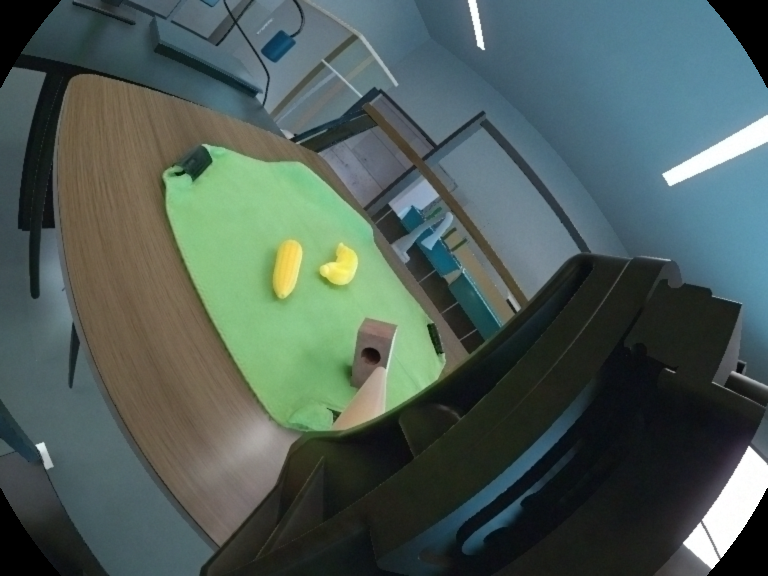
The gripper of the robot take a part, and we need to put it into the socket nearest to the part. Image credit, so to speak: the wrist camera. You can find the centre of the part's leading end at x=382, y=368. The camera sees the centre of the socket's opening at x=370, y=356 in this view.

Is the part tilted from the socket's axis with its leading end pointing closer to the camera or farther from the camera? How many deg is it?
16° closer
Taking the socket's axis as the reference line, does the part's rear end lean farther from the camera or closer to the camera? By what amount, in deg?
16° farther
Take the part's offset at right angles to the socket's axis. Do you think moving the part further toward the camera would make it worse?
Yes
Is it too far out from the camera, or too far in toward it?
Too far in toward the camera, 10.4 mm.
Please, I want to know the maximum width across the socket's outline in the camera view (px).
21
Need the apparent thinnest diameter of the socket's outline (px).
17
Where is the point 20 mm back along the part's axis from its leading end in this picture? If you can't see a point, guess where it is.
x=370, y=398
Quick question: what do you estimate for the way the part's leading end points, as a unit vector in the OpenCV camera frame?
[0.27, -0.55, 0.79]
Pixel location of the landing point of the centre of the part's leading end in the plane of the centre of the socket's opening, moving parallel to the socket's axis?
x=389, y=347
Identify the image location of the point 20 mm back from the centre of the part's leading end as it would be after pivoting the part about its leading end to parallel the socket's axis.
x=373, y=391
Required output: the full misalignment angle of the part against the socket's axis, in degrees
16
